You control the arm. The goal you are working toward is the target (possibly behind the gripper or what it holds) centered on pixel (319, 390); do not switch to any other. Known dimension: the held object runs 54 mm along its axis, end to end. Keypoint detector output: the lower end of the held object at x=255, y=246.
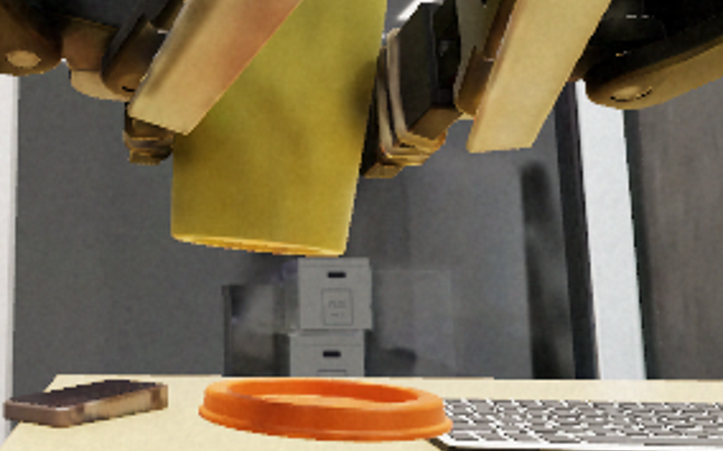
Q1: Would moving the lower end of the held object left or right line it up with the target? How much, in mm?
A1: right, 13 mm

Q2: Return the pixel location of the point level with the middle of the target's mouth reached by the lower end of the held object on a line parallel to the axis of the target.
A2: x=258, y=394

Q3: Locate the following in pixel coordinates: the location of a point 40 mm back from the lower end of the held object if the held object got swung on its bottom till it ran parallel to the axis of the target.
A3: x=252, y=63

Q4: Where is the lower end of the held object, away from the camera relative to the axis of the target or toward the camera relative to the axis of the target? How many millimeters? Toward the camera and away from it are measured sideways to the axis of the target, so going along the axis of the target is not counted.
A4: Unclear from this view: probably between 19 mm toward and 1 mm toward. I'd look again from closer, or from another side.

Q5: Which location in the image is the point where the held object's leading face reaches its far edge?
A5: x=258, y=251

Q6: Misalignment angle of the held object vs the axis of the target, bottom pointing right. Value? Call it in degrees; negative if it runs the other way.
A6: -6

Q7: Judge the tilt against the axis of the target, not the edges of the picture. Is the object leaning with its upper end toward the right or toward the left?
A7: Its upper end is leaning toward the right.

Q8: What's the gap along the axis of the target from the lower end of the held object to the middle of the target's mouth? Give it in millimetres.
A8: 31 mm

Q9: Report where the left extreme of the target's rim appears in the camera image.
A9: x=227, y=387

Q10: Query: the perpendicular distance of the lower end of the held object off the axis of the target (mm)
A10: 16 mm
